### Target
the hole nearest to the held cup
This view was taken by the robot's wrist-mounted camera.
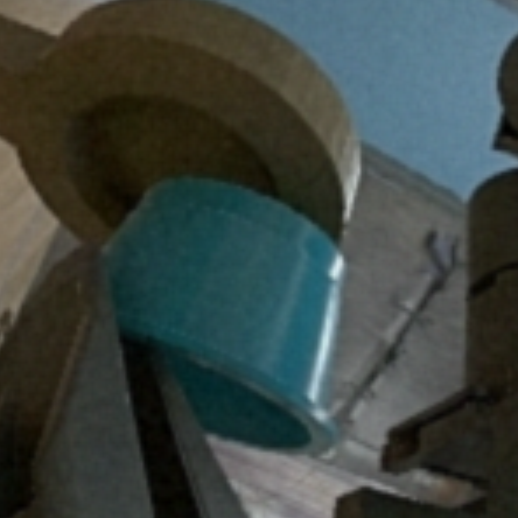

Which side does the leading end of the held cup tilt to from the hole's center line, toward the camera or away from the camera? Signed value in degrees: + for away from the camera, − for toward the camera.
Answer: -13
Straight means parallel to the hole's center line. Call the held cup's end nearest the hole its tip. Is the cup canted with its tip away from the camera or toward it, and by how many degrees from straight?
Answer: Tip toward the camera, 13°
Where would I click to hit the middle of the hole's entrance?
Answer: [168, 186]
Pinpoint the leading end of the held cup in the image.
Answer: [242, 242]
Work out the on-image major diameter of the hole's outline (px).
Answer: 232 px
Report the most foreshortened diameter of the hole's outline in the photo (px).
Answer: 149 px
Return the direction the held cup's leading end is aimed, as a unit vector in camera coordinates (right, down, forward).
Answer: [0.34, -0.79, 0.51]
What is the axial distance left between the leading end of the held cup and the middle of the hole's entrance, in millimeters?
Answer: 8.2 mm
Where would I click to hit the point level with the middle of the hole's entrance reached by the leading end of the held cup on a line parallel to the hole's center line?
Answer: [251, 219]
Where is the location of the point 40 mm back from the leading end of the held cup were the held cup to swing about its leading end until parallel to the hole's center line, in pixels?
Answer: [189, 373]
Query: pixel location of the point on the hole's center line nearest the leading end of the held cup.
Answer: [157, 208]
